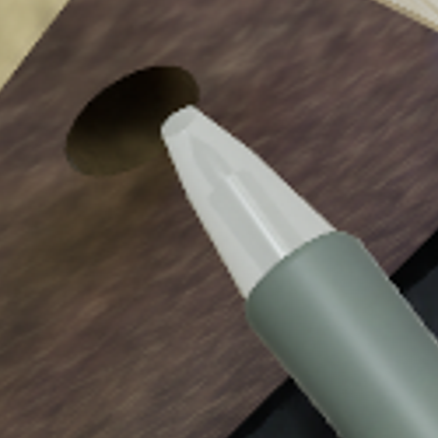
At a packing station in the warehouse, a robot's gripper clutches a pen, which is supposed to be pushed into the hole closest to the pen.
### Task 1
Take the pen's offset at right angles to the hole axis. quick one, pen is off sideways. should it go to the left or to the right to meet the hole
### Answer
to the left
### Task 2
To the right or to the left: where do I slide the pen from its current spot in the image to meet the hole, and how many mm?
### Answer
To the left, 3 mm
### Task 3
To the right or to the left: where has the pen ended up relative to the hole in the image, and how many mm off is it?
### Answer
To the right, 3 mm
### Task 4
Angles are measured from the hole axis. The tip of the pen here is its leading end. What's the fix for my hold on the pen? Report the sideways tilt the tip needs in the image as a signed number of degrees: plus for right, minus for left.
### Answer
2°
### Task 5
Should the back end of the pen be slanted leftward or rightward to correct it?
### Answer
It should be slanted leftward.
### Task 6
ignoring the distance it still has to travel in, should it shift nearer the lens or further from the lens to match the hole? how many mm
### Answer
nearer the lens, 3 mm
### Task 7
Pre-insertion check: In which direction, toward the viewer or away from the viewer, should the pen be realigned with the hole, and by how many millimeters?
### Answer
Toward the viewer, 3 mm
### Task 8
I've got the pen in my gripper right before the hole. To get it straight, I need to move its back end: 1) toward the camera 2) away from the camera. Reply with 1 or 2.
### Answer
1
